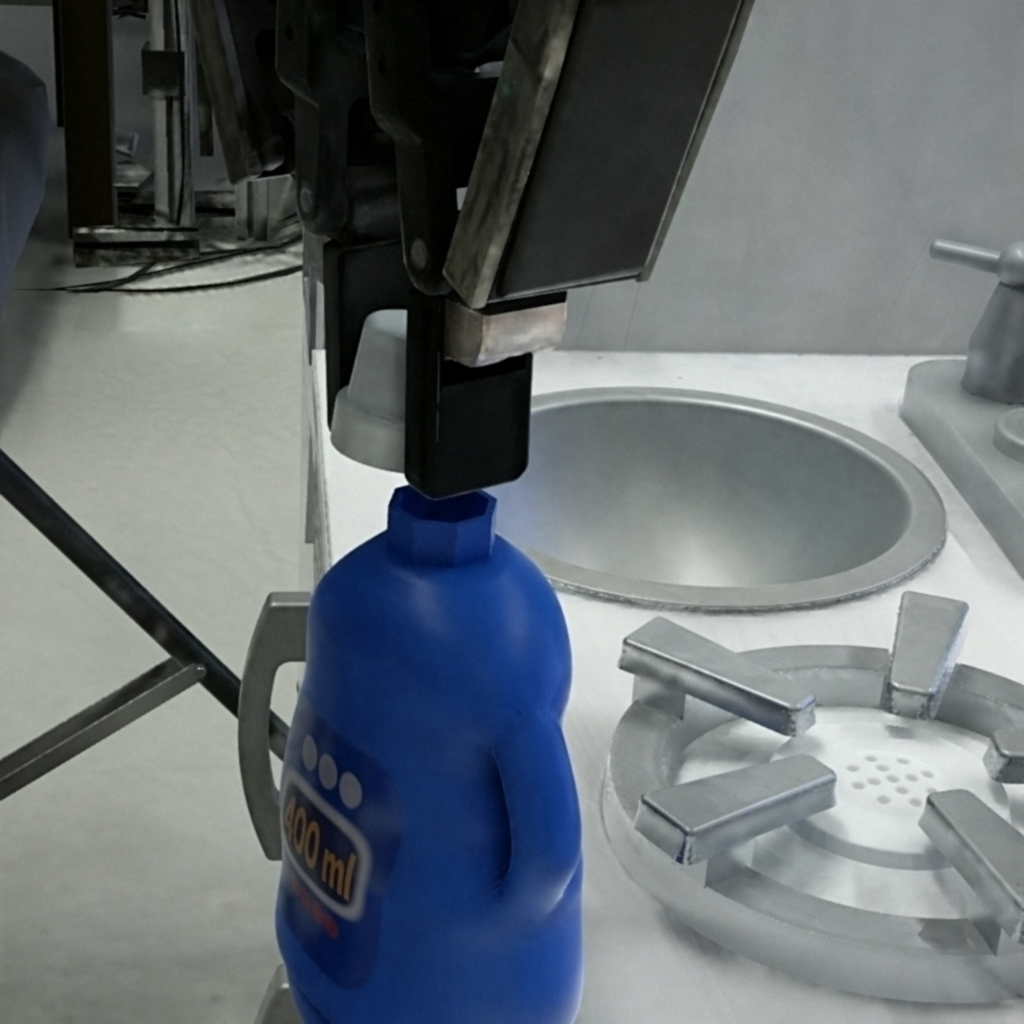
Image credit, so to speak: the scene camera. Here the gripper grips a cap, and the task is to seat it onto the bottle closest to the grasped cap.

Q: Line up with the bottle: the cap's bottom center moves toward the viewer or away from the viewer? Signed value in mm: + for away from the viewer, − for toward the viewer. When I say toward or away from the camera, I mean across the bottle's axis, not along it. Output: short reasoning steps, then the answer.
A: Bottom at (399, 451), bottle at (442, 501)
Gap along the axis ≈ 6.3 mm
Pushed straight on, it lands at (397, 483)
Its miss has a component of 16.3 px away from the viewer
Scale that way ≈ 2.34 px/mm
Offset = 16.3 / 2.34 = 7.0 mm
Answer: -7.0
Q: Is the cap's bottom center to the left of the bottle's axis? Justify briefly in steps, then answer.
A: Bottom at (399, 451), bottle at (442, 501)
Gap along the axis ≈ 6.3 mm
Pushed straight on, it lands at (397, 483)
Its miss has a component of 45.6 px to the left
Scale that way ≈ 5.62 px/mm
Offset = 45.6 / 5.62 = 8.1 mm
Answer: Yes
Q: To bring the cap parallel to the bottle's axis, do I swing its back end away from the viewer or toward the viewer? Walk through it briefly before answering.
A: If it were straight, the cap would be seen about 66° from end-on
It's seen about 71° from end-on
Its back end leans 71 - 66 = 5° away from the viewer, so its bottom points toward the viewer
Answer: Toward
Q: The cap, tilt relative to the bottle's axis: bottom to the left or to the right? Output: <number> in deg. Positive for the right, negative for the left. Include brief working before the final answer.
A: Bottom at (399, 451)
10 mm back along its center line: (408, 398)
If it were straight, that would be at (400, 399)
The difference has a component of 7.3 px to the right
At about 5.68 px/mm, that's 7.3 / 5.68 = 1.3 mm
Its back end leans asin(1.3 / 10) = 7° that way, so its bottom points to the left
Answer: -7
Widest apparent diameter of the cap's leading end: 140 px
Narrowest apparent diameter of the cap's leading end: 46 px
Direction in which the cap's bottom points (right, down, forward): [-0.18, 0.92, 0.35]
